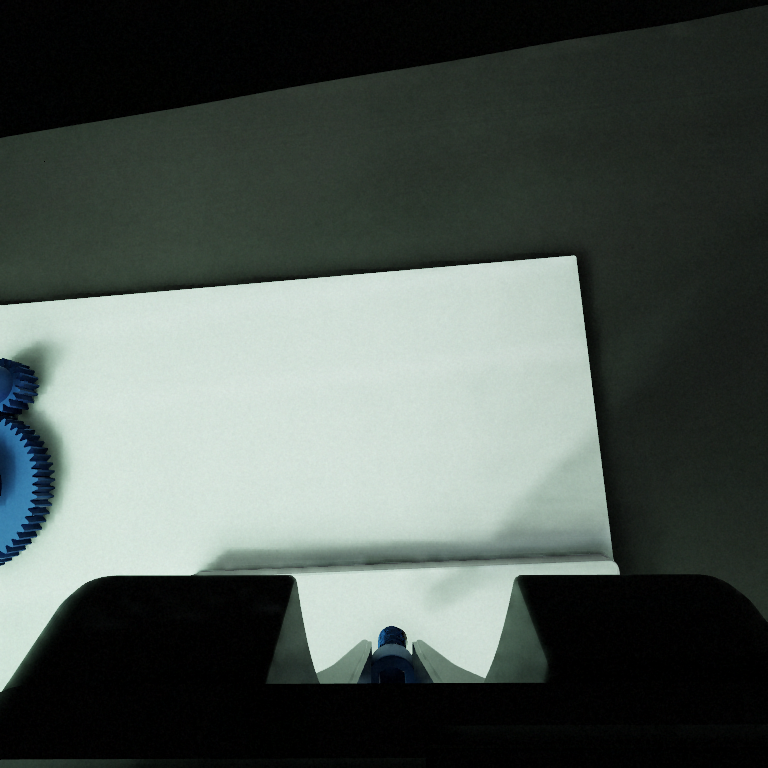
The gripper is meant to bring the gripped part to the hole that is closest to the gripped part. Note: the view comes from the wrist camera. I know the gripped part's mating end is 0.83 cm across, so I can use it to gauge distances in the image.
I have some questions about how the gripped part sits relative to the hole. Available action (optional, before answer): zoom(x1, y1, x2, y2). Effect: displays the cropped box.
zoom(330, 560, 470, 700)
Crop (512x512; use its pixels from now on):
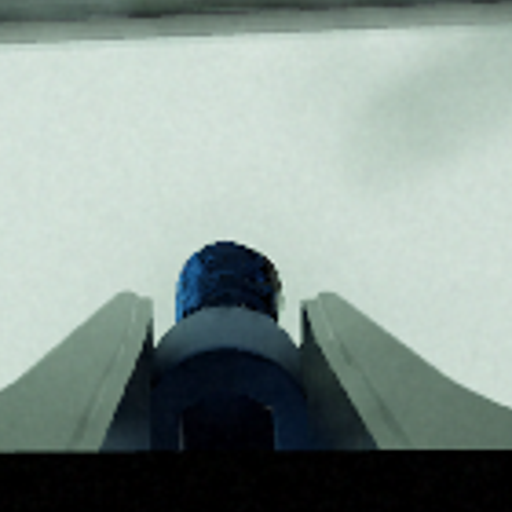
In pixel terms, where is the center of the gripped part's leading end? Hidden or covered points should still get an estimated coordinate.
(225, 289)
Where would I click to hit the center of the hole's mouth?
(233, 297)
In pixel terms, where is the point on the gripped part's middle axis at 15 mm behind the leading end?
(225, 362)
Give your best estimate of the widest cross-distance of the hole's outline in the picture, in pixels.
107
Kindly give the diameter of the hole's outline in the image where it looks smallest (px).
99
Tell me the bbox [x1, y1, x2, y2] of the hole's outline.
[184, 244, 283, 350]
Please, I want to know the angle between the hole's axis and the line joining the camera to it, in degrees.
15
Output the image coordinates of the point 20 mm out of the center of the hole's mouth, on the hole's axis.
(214, 365)
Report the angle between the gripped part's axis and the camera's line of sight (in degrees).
20
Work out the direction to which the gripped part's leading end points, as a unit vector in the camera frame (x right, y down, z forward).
[0.02, 0.09, 1.00]
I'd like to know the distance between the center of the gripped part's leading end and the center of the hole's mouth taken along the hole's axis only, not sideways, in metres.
0.0156
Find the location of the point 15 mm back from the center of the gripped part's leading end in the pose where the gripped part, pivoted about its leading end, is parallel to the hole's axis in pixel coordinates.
(209, 342)
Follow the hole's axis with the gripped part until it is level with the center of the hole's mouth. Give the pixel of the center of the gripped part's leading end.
(239, 242)
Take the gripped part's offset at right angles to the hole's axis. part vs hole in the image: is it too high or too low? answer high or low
high
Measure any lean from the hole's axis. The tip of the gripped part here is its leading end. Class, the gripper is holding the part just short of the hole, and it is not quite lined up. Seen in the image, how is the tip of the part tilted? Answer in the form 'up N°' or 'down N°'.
up 5°
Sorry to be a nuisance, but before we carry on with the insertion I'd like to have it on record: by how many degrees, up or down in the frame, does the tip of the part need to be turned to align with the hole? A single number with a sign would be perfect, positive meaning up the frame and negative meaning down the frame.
-5°
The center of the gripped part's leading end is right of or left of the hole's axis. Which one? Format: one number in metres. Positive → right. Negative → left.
0.0005
